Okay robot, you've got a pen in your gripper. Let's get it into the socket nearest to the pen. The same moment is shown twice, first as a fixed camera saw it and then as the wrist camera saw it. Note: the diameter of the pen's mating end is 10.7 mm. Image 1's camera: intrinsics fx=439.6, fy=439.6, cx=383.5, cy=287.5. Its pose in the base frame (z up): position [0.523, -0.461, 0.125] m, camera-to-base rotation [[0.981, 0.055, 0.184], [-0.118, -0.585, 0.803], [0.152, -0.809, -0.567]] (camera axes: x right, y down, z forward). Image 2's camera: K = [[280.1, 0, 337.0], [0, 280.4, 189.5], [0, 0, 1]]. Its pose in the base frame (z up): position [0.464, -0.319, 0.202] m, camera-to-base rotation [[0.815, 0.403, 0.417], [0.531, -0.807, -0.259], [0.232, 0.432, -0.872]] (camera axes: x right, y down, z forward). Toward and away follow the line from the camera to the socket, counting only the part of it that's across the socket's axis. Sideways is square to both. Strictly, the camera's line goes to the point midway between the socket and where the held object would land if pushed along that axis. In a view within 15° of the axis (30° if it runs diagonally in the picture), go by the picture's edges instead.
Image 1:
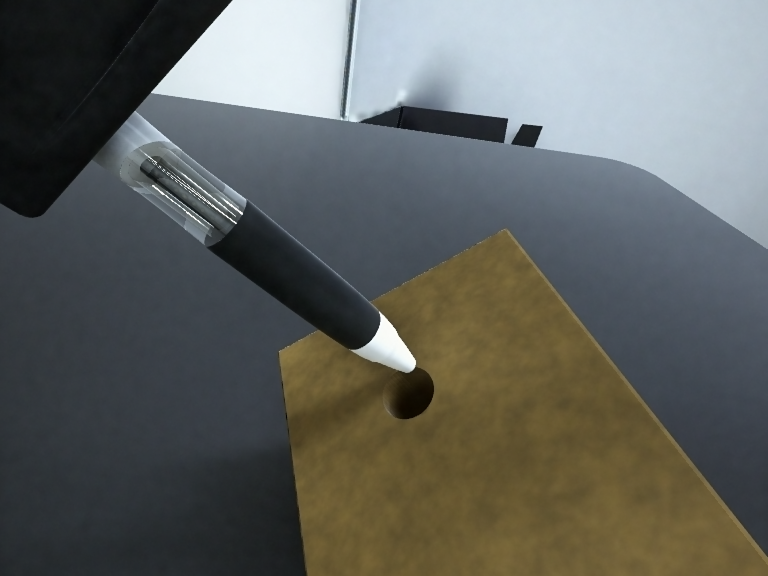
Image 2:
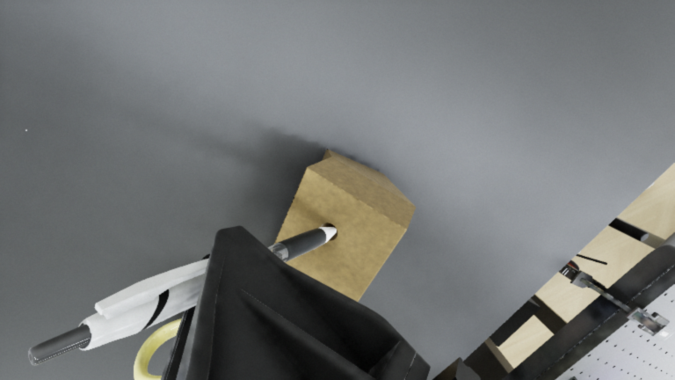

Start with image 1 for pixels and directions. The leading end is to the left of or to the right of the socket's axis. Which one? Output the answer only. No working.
Right
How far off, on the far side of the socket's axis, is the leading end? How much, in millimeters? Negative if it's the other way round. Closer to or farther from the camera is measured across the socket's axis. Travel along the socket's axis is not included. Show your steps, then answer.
Image 1: leading end at (409, 365), socket at (407, 392)
Image 2: leading end at (334, 230), socket at (328, 231)
Let g be the gap along the axis, d the offset away from image 1's camera, and s the offset to the right in image 1
s ≈ 4.4 mm
In image 1 it looks 4.1 mm out along the axis: 0.54 g + 0.84 d - 0.03 s = 4.1
In image 2 it looks -3.2 mm out along the axis: 0.57 g - 0.69 d - 0.44 s = -3.2
Solving: g = 2.2 mm, d = 3.6 mm
So: 3.6
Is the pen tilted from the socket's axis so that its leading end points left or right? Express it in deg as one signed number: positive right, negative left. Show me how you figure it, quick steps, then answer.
Leading end at (409, 365)
50 mm back along its center line: (244, 236)
If it were straight, that would be at (290, 223)
The difference has a component of 44.2 px left
At about 6.2 px/mm, that's 44.2 / 6.2 = 7.1 mm
Its tail end leans asin(7.1 / 50) = 8° that way, so its leading end points right
So: 8
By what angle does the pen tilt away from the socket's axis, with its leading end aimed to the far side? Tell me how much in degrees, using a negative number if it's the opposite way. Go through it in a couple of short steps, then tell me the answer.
If it were straight, the pen would be seen about 35° from end-on
It's seen about 44° from end-on
Its tail end leans 44 - 35 = 9° to the far side, so its leading end points to the near side
So: -9
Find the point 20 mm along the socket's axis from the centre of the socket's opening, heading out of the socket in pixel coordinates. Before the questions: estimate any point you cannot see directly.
(370, 352)
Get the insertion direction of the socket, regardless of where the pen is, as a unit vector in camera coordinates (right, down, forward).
[0.41, 0.57, 0.71]
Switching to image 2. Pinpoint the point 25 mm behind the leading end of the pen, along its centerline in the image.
(313, 239)
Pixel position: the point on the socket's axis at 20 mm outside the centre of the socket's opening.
(315, 245)
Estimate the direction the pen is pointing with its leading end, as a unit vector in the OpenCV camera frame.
[0.48, -0.08, 0.87]
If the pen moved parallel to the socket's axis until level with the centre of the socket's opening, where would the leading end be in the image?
(335, 228)
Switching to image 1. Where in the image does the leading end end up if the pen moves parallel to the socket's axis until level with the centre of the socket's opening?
(412, 369)
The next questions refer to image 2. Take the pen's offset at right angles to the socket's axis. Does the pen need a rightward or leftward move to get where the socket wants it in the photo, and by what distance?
Leftward, 1.8 mm
